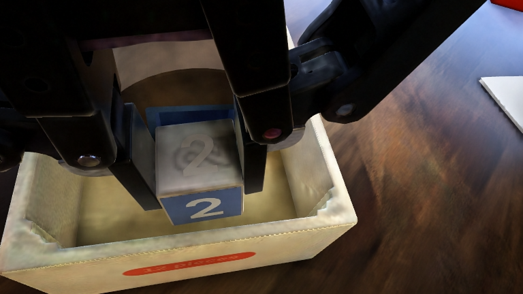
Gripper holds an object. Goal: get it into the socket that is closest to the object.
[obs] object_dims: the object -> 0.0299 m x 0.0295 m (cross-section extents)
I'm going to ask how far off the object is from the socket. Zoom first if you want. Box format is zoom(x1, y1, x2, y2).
zoom(100, 100, 270, 270)
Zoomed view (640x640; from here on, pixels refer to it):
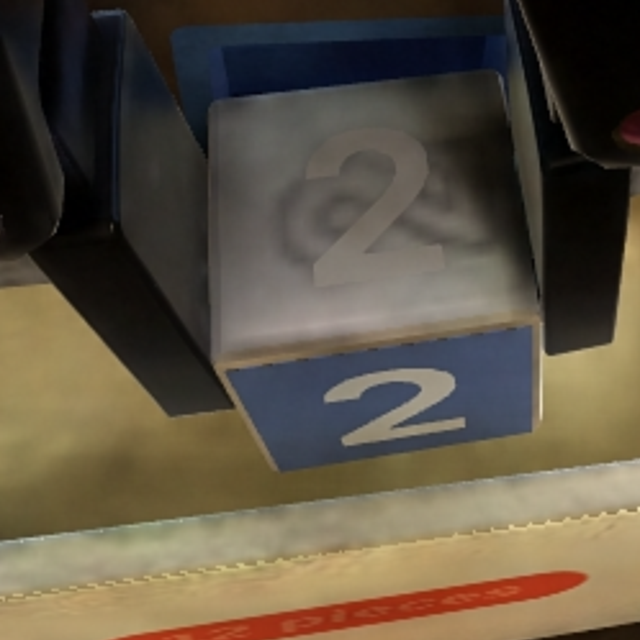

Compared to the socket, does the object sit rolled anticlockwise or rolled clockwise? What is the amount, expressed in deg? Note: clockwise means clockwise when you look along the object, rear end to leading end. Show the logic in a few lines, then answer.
Across its leading end, its midline runs from [236, 174] to [503, 141]
Matched to the socket, that would run from [233, 165] to [502, 150]
So it's rolled about 7° anticlockwise
=> Anticlockwise, 7°

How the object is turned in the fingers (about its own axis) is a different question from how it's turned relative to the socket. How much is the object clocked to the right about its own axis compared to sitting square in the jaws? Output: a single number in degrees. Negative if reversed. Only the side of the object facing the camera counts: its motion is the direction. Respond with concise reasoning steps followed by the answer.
Across its leading end, its midline runs from [236, 174] to [503, 141]
Square in the fingers, that would run from [237, 176] to [503, 139]
So it's rolled about 2° to the right
=> 2

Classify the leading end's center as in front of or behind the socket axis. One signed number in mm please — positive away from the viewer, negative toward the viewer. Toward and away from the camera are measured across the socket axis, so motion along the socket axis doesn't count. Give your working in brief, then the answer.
Leading end at [371, 157], socket at [371, 130]
Gap along the axis ≈ 2.1 mm
Pushed straight in, it lands at [370, 142]
Its miss has a component of 11.9 px away from the viewer
Scale that way ≈ 5.05 px/mm
Offset = 11.9 / 5.05 = 2.4 mm
=> 2.4
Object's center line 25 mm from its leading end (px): [391, 360]
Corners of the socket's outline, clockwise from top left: [204, 46], [530, 33], [499, 195], [232, 214]
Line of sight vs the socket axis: 55°
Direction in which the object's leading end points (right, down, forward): [-0.19, -0.83, 0.52]
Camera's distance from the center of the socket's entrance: 13.3 cm
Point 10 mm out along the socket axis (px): [380, 206]
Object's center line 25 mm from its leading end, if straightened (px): [394, 361]
